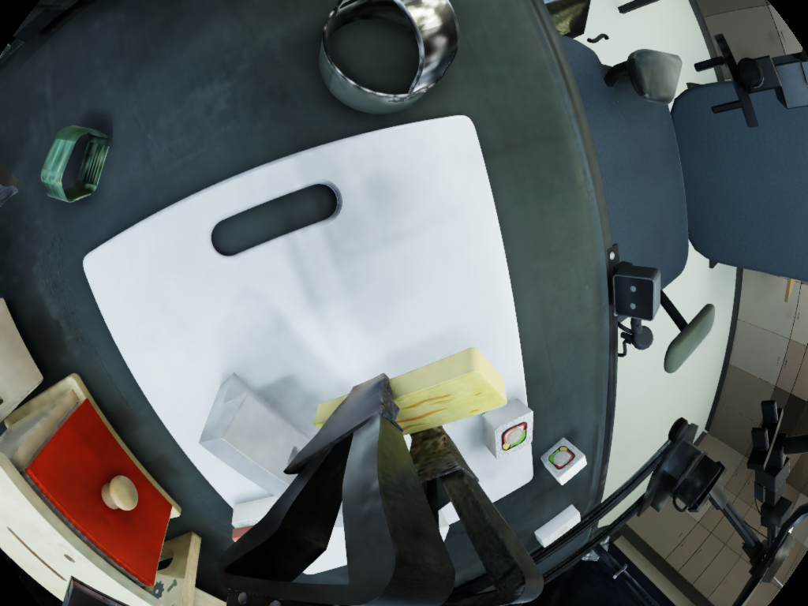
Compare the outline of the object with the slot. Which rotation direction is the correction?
Clockwise

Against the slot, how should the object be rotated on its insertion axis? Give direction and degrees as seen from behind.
Clockwise 10°

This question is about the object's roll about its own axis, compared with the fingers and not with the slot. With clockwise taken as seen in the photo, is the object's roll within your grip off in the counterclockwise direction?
Yes

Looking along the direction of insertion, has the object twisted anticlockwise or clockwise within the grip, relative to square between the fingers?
anticlockwise

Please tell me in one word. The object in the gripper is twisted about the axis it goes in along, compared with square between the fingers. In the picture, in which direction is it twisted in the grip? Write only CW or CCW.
CCW

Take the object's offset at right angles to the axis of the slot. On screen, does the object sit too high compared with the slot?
Yes
